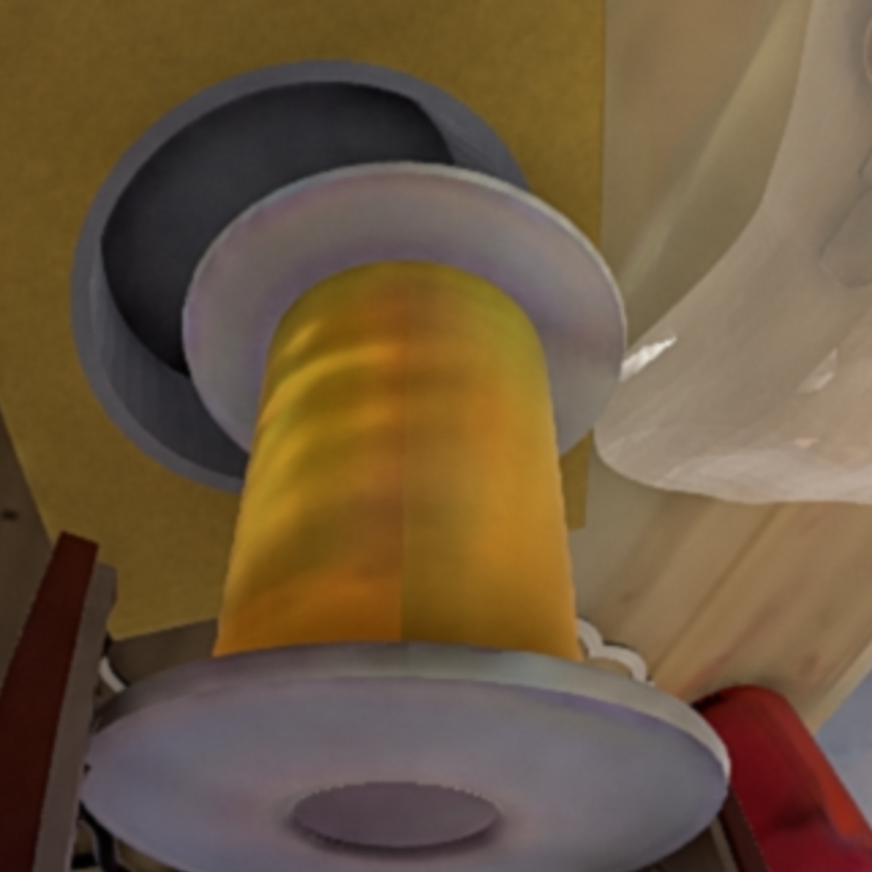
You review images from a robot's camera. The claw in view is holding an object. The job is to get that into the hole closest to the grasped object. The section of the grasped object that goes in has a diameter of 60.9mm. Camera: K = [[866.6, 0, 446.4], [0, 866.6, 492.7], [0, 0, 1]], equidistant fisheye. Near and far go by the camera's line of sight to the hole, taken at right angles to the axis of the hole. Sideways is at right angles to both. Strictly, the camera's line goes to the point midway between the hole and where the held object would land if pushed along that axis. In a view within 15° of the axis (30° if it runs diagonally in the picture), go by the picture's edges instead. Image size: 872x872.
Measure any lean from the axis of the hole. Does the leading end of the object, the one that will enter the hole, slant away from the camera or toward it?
toward

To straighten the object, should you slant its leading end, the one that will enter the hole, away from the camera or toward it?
away

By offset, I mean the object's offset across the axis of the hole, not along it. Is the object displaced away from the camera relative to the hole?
Yes

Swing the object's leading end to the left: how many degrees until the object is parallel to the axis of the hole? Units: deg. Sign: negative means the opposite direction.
21

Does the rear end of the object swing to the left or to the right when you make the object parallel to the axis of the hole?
Right

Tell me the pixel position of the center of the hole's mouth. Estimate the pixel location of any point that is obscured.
[316, 301]

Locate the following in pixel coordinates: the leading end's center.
[403, 352]

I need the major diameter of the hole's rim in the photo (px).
443

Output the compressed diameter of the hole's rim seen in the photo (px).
392

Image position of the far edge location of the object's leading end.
[478, 486]

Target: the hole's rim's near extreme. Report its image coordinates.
[209, 107]

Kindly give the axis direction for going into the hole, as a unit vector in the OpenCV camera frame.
[-0.30, -0.57, 0.76]

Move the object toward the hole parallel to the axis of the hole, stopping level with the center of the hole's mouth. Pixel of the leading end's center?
[376, 308]
